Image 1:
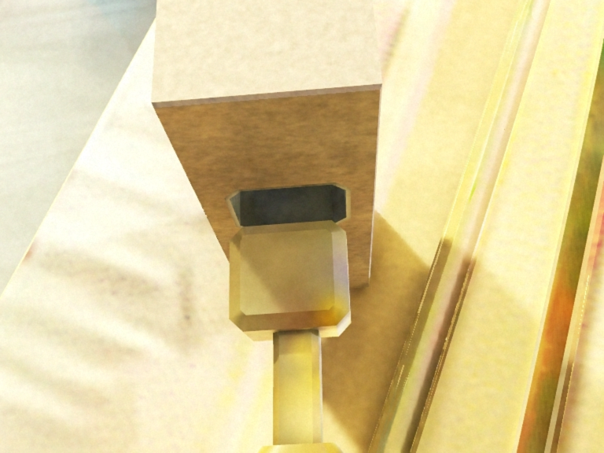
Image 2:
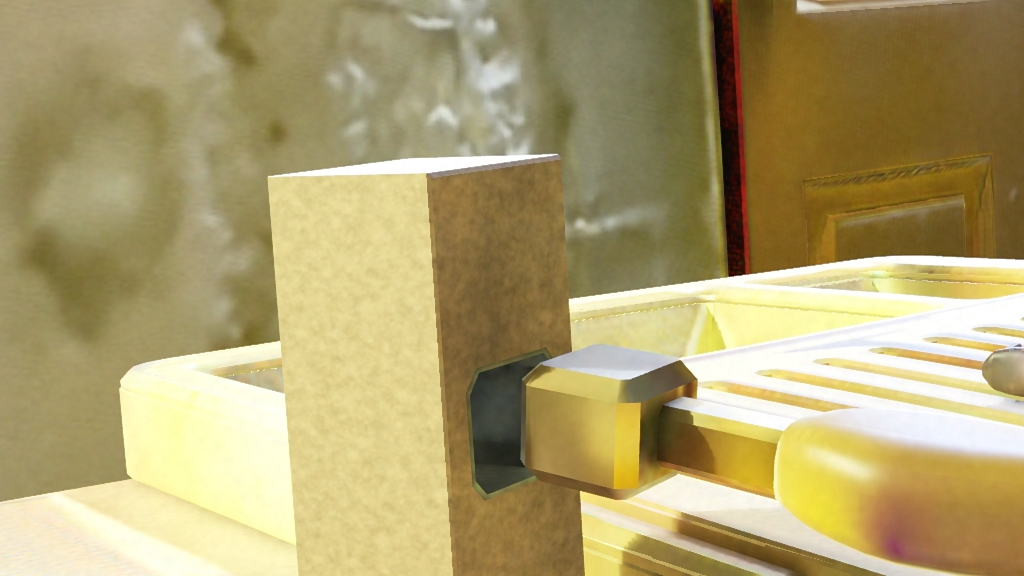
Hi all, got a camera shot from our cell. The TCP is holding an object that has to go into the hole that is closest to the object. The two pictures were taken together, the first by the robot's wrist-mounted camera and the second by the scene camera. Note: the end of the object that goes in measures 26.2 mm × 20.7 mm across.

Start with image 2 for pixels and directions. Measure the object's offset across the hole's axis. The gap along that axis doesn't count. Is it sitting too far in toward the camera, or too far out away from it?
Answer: Too far in toward the camera
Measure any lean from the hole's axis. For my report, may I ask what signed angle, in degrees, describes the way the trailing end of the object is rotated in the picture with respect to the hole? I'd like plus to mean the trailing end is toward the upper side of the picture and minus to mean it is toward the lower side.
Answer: -6°
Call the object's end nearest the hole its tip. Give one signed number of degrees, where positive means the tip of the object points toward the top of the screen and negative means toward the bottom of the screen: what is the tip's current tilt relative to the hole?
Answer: 6
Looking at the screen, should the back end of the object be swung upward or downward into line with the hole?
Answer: upward
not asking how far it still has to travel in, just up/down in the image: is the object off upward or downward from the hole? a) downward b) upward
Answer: b
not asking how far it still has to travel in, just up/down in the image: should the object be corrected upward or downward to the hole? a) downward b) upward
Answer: a
